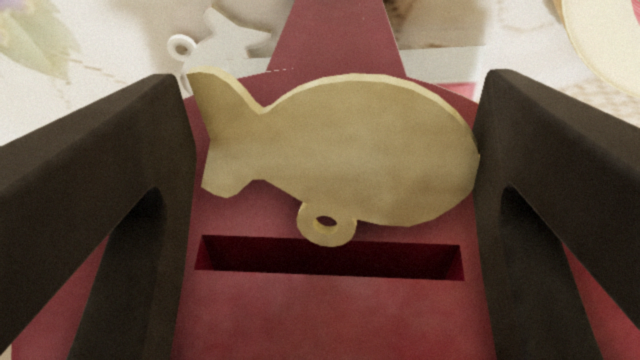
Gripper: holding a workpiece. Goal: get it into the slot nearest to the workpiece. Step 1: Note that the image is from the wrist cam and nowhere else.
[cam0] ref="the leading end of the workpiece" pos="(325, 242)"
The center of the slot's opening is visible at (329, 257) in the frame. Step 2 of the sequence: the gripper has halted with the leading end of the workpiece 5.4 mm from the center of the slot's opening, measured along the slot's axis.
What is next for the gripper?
Tilt the workpiece's back end 14 degrees nearer to the camera, pivoting on its leading end. Turn it 9 degrees anticlockwise, as seen from its back end. Then slide it straight in.
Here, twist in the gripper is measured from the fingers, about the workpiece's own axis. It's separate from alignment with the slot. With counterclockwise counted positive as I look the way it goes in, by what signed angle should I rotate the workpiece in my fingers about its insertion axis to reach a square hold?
10°
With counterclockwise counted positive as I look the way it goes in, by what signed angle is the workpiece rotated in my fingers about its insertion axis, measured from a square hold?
-10°
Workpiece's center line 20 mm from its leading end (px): (328, 140)
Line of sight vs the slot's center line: 29 degrees
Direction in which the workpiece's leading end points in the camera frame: [-0.01, 0.78, 0.62]
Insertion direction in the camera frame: [0.00, 0.62, 0.79]
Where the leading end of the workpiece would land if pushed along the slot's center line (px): (325, 258)
